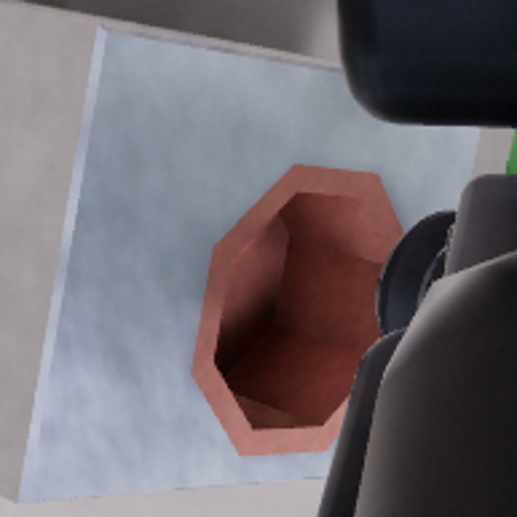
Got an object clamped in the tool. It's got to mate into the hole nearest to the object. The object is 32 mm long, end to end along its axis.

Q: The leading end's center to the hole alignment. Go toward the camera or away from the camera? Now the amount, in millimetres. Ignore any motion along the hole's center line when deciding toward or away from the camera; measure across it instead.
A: Toward, 3 mm

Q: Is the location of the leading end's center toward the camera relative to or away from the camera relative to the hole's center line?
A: Away

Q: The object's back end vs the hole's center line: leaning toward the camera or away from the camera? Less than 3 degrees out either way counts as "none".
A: Toward

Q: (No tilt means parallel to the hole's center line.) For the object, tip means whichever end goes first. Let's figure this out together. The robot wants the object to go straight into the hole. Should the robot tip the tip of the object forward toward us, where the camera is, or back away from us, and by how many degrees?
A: Forward toward us, 4 degrees.

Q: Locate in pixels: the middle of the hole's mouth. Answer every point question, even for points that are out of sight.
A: (310, 312)

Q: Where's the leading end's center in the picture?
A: (423, 286)

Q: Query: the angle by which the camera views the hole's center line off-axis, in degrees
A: 48 degrees

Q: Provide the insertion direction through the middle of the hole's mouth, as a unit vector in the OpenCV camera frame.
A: [-0.78, -0.24, 0.58]

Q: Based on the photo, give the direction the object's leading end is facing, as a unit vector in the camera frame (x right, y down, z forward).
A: [-0.73, -0.23, 0.64]

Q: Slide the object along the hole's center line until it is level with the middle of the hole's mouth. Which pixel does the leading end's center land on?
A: (348, 263)
